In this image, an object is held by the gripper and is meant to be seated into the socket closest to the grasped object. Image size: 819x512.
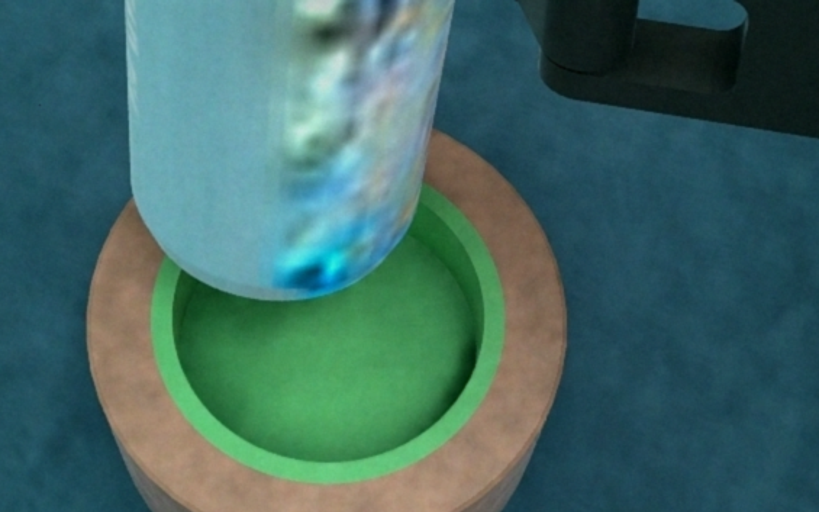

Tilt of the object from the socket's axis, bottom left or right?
Left
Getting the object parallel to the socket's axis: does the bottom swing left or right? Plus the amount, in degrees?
5° right
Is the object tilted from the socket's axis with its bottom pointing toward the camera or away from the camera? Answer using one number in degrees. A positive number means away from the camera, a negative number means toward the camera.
-15
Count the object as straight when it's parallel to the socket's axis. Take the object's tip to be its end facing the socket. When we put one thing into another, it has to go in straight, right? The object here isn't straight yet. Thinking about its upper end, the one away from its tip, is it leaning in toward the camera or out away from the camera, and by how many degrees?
Out away from the camera, 15 degrees.
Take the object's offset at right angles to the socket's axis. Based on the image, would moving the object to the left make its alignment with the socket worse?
Yes
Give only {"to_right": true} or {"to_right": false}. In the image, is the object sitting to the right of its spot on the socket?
{"to_right": false}
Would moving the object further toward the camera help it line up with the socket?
Yes
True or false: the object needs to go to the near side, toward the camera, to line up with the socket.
True
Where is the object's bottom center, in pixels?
(275, 201)
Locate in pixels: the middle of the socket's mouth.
(329, 312)
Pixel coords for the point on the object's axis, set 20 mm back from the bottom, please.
(280, 129)
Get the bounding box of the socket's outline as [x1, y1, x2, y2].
[172, 174, 484, 462]
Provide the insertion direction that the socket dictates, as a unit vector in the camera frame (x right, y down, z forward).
[-0.07, 0.40, 0.92]
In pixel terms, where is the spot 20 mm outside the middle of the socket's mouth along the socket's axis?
(329, 271)
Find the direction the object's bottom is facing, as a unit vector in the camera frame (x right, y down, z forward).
[-0.13, 0.62, 0.77]
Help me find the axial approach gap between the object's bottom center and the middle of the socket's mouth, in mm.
8
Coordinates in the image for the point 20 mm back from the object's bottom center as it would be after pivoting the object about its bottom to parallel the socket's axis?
(271, 152)
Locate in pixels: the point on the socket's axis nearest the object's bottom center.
(329, 295)
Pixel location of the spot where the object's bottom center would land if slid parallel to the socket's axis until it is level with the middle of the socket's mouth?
(276, 219)
